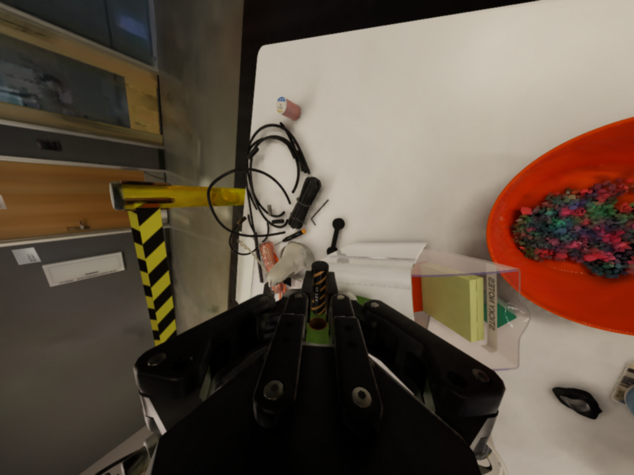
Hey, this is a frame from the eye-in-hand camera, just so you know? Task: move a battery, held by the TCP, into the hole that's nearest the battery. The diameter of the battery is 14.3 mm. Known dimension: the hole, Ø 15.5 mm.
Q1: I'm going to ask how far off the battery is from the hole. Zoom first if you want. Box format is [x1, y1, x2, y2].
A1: [260, 240, 360, 340]
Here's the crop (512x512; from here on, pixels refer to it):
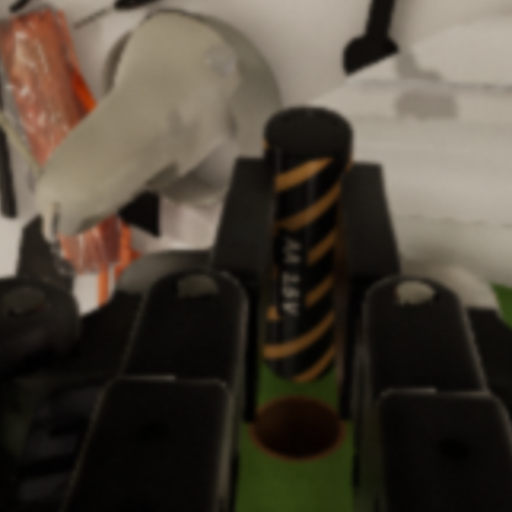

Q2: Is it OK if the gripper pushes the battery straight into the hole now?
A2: No. Tilt the battery's rear end 13° farther from the camera, pivoting on its leading end. Shift the battery 4.1 mm closer to the camera. Then push it straight in.

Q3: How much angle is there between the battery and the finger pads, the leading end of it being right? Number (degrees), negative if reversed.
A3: +1

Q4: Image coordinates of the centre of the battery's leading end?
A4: [300, 357]

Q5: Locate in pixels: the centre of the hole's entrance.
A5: [297, 427]

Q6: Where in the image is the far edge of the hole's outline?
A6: [297, 398]

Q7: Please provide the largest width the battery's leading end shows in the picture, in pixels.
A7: 75

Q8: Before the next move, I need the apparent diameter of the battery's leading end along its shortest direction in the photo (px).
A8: 59

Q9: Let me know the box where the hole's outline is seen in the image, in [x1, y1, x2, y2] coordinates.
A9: [253, 399, 340, 457]

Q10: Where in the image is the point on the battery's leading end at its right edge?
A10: [338, 359]

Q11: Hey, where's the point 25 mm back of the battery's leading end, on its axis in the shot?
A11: [304, 251]

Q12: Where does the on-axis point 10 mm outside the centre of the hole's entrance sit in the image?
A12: [298, 378]

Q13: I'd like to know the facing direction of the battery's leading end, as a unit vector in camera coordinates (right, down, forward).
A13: [-0.02, 0.90, 0.44]

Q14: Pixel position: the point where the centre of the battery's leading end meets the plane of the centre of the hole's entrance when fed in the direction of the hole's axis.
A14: [298, 411]
